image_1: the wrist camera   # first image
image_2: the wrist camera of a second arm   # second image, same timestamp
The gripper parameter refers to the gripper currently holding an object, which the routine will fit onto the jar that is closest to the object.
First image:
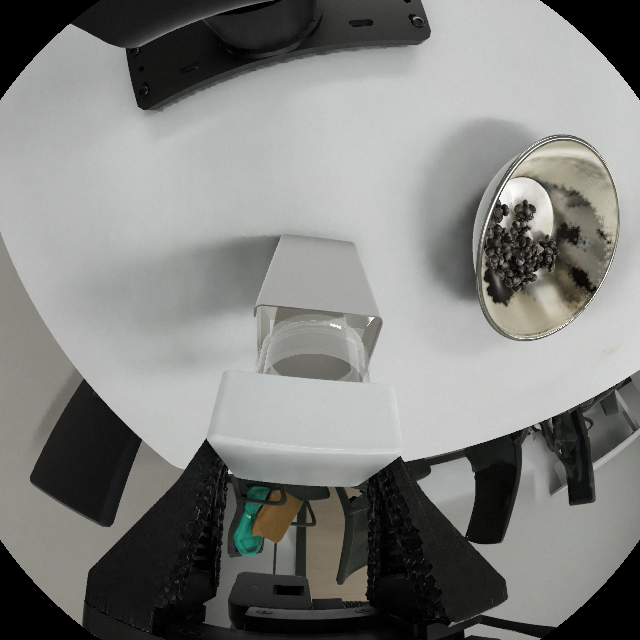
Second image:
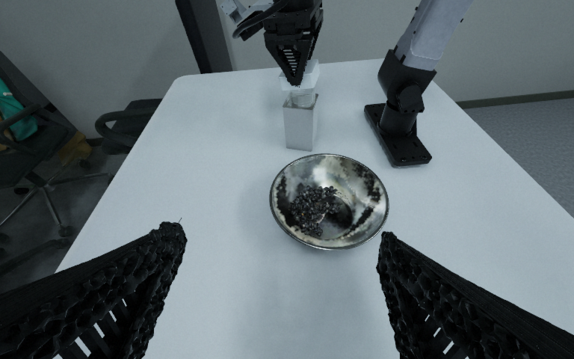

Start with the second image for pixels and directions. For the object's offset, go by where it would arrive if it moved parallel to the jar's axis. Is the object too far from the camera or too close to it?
Too far from the camera, by 3.4 mm.

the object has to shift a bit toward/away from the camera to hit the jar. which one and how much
toward, 3.4 mm

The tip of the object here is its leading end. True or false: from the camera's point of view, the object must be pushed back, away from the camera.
False

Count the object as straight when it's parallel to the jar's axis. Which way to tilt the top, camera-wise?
Toward the camera.

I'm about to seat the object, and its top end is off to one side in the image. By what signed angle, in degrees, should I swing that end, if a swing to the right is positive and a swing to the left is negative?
9.0°

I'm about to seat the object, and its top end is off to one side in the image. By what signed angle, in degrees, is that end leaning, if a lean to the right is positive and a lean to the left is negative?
-9.0°
